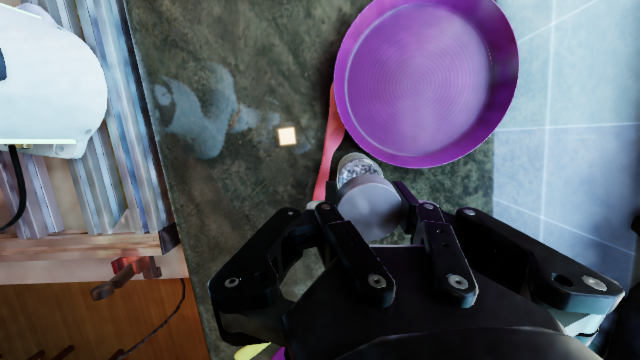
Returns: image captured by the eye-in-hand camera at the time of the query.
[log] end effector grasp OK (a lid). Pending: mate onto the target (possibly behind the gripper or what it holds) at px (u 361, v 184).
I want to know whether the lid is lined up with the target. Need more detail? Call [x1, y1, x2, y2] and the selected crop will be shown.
[310, 130, 410, 230]
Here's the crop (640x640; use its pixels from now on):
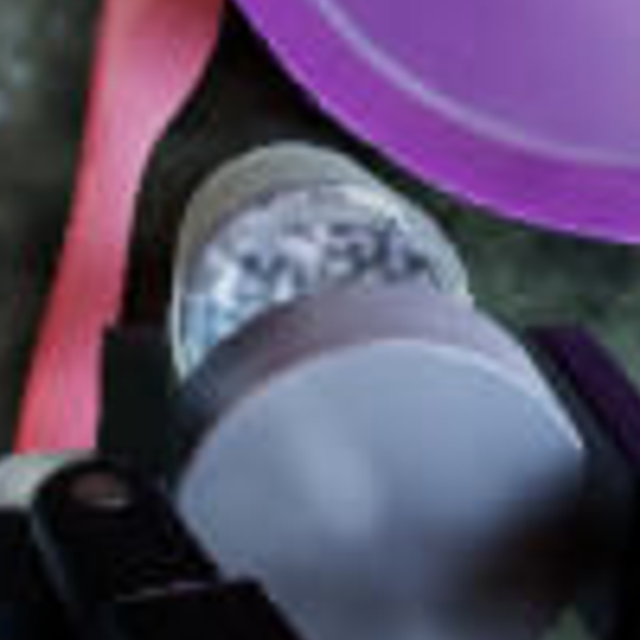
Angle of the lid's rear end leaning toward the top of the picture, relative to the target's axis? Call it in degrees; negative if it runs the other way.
-13
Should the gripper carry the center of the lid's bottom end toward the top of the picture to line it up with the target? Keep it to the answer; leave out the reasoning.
yes
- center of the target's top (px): [327, 345]
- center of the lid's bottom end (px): [354, 465]
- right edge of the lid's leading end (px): [553, 463]
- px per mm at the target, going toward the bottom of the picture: 7.4
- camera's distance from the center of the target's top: 19.7 cm
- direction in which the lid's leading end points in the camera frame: [0.01, -0.40, 0.92]
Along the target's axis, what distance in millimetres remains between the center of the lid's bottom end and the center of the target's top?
Hard to tell when looking along the axis: about 23 to 44 mm. A side view would help.
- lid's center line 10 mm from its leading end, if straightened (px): [365, 493]
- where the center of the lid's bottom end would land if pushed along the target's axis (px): [324, 385]
